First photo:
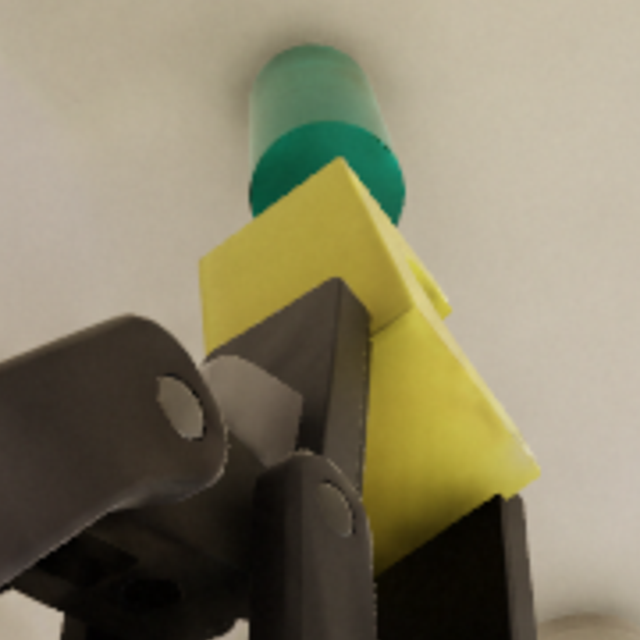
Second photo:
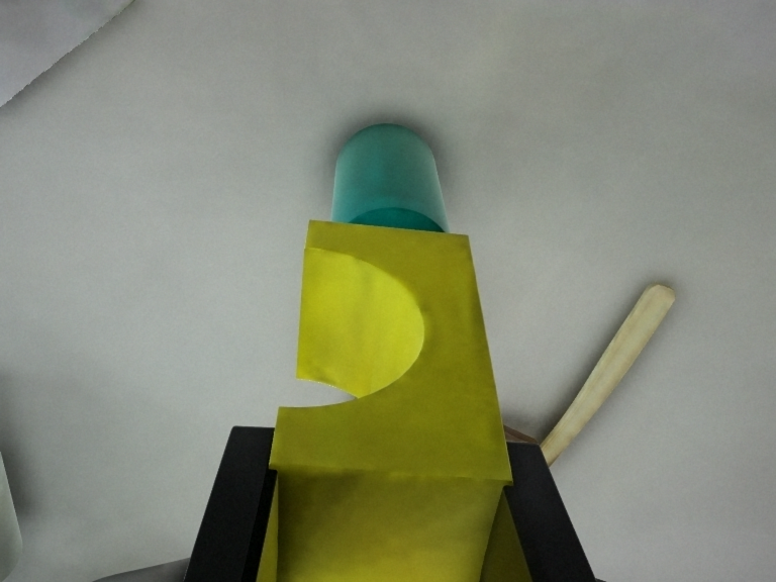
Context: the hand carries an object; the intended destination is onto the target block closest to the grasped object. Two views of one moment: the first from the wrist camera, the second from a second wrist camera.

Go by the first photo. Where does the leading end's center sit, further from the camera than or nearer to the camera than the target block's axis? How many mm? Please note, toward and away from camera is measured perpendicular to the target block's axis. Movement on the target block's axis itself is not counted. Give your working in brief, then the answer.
The first photo: leading end at (320, 274), target block at (327, 197)
The second photo: leading end at (381, 293), target block at (391, 268)
Let g be the gap along the axis, d the offset away from the first photo's camera, and s the offset to the right in the first photo
s ≈ -3.0 mm
In the first photo it looks 12.5 mm out along the axis: 0.35 g + 0.94 d + 0.02 s = 12.5
In the second photo it looks 4.5 mm out along the axis: 0.46 g - 0.56 d + 0.69 s = 4.5
Solving: g = 21.0 mm, d = 5.5 mm
=> Further, 5.5 mm

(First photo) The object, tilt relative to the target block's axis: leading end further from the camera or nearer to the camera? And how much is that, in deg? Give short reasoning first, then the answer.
If it were straight, the object would be seen about 24° from end-on
It's seen about 23° from end-on
Its back end leans 24 - 23 = 1° nearer to the camera, so its leading end points further from the camera
=> Further, 1 deg

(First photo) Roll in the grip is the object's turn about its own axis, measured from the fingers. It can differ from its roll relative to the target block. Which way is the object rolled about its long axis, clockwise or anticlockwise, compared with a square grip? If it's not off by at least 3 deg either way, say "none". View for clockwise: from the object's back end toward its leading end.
none

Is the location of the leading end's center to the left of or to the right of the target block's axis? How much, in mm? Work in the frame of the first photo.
Left, 3.0 mm

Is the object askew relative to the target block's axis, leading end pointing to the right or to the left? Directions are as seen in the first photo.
Left
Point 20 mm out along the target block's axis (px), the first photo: (334, 239)
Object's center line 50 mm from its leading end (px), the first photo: (369, 422)
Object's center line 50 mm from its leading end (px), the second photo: (380, 492)
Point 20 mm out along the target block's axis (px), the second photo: (395, 315)
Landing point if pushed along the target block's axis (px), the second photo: (378, 245)
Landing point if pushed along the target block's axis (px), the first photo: (314, 227)

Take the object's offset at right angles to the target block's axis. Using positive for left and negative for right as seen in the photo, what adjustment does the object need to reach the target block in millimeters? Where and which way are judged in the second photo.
-2.5 mm

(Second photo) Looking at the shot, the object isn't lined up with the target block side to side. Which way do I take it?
Right
